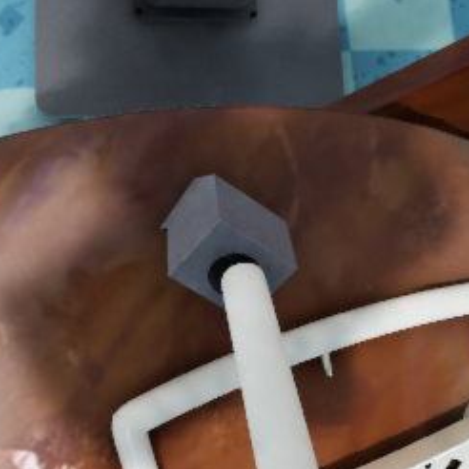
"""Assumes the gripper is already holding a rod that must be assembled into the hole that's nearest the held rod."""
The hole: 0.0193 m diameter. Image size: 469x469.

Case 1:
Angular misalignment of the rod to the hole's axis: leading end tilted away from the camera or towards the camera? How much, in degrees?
Away, 1°
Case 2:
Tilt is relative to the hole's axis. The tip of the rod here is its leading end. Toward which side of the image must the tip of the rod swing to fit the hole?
Right
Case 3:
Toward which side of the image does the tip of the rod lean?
Left
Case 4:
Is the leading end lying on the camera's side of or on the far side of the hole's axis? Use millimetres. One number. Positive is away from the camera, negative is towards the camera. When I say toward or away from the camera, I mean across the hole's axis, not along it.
0
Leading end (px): (243, 280)
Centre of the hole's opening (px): (234, 275)
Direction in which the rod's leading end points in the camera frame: [-0.10, -0.46, 0.88]
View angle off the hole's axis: 37°
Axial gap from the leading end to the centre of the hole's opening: 4 mm
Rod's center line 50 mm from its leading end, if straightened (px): (257, 379)
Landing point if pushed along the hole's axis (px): (242, 273)
